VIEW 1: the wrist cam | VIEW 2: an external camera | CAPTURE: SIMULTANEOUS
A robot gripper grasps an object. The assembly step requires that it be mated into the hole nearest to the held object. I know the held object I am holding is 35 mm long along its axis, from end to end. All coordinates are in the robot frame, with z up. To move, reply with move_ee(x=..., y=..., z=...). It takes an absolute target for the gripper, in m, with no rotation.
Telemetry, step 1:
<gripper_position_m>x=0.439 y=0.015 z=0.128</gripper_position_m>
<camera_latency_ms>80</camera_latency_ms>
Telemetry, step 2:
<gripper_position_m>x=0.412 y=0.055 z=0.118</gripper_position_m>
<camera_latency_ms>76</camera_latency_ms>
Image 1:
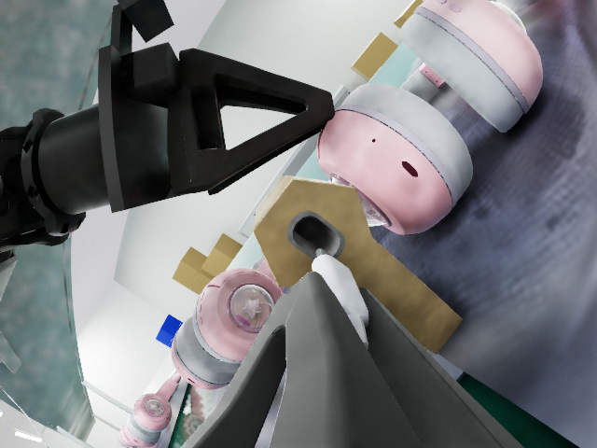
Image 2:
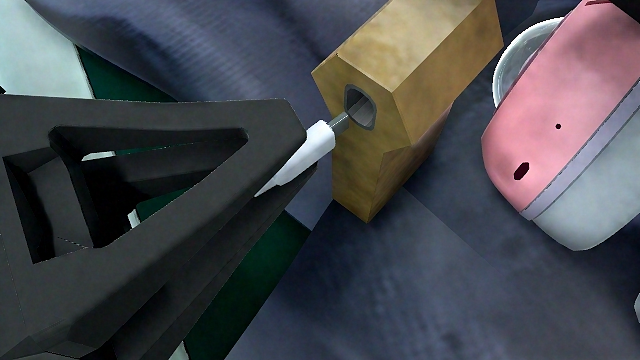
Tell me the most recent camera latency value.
76 ms
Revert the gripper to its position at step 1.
move_ee(x=0.439, y=0.015, z=0.128)
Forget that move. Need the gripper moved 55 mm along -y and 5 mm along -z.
move_ee(x=0.412, y=0.000, z=0.113)
